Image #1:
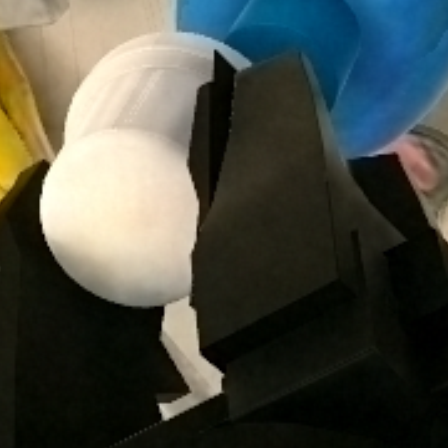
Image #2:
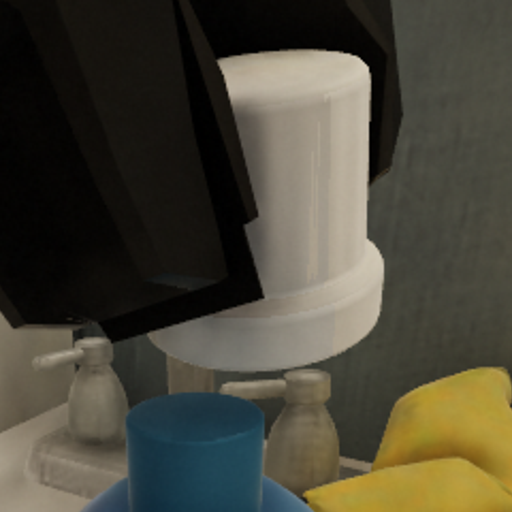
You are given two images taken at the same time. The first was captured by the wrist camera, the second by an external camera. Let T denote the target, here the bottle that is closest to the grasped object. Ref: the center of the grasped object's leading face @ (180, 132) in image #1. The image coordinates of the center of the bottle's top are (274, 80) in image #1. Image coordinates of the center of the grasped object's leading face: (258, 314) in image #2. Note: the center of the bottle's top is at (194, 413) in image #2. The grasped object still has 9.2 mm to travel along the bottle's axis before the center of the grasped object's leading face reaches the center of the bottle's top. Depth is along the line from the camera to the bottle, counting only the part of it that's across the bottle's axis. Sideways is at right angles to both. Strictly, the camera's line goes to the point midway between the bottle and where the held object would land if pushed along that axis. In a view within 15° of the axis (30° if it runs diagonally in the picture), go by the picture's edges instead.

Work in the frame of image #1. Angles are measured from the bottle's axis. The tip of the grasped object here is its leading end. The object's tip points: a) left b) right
a
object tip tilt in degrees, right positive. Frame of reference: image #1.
-2
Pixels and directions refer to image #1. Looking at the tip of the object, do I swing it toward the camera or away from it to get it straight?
Toward
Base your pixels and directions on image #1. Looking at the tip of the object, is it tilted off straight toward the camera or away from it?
Away
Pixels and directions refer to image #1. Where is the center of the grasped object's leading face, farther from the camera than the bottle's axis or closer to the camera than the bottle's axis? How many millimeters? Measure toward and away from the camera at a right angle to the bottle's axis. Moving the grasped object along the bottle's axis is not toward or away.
Farther, 6.9 mm
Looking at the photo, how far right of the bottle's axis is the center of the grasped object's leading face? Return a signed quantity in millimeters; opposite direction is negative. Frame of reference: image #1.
-6.3
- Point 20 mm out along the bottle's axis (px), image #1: (221, 173)
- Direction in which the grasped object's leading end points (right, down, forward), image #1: [0.20, -0.25, 0.95]
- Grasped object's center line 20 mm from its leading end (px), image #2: (255, 115)
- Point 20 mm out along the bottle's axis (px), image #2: (193, 220)
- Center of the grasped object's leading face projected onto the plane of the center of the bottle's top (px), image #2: (255, 394)
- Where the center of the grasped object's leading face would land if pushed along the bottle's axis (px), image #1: (206, 92)
